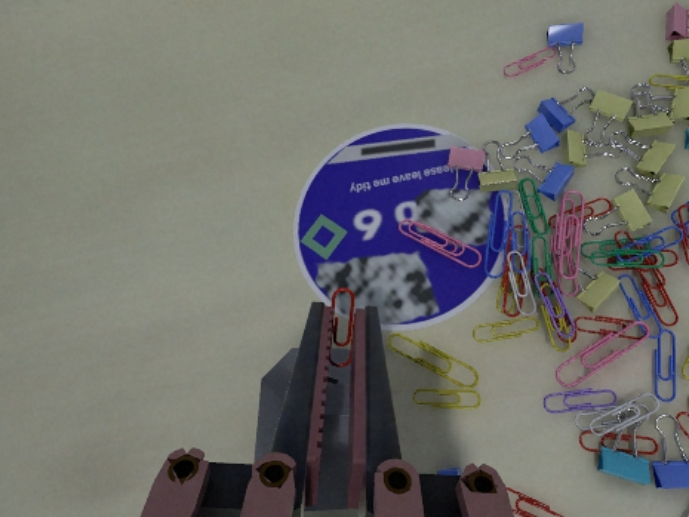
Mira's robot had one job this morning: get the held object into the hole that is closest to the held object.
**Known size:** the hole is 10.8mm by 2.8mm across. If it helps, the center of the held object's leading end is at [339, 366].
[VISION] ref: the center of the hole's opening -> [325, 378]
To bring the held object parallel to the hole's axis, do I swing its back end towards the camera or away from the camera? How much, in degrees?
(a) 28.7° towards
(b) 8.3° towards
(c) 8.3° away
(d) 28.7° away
c
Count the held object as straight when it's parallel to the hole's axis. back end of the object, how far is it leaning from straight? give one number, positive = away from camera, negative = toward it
-8.3°
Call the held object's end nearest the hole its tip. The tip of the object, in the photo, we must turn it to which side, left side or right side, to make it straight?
left
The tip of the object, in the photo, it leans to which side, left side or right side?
right
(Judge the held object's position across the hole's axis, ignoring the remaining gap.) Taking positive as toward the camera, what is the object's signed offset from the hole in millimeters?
+11.5 mm
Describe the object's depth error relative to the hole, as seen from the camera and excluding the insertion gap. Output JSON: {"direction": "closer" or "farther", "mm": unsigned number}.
{"direction": "closer", "mm": 11.5}
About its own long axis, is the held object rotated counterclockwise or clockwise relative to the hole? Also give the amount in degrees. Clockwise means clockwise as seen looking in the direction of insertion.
Counterclockwise, 22.9°
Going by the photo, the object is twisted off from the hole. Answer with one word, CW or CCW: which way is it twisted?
CCW
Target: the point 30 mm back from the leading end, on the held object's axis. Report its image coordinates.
[345, 297]
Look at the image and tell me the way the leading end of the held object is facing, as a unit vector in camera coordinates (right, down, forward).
[-0.10, 0.88, 0.46]
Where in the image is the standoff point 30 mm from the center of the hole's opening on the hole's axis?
[334, 310]
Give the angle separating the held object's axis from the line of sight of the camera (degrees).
47.0°
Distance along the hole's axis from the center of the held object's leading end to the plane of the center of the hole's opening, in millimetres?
14.0 mm
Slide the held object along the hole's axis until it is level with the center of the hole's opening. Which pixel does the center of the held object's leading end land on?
[334, 398]
